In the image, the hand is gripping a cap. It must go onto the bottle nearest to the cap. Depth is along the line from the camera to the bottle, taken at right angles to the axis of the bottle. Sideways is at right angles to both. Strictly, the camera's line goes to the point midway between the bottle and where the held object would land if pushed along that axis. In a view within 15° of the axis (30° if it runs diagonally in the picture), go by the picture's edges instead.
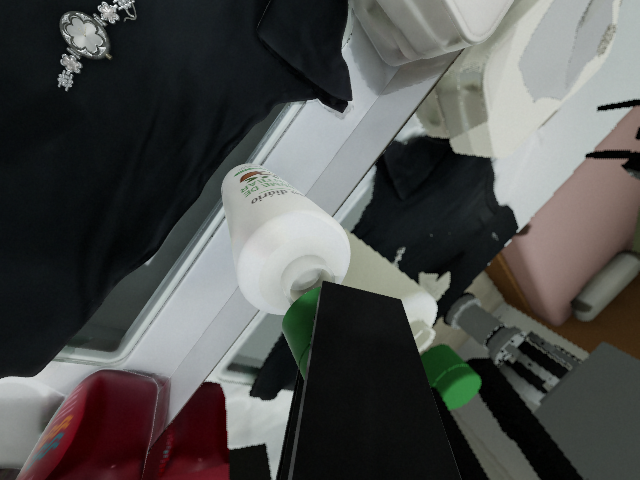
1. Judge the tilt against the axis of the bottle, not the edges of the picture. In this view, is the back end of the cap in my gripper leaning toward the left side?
No
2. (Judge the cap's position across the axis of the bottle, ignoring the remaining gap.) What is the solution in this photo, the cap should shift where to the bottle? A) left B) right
B
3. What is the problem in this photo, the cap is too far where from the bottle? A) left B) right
A
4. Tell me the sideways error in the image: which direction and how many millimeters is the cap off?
Left, 4 mm
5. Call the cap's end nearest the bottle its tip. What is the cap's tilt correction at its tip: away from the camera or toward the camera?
The tip needs 8° away from the camera.
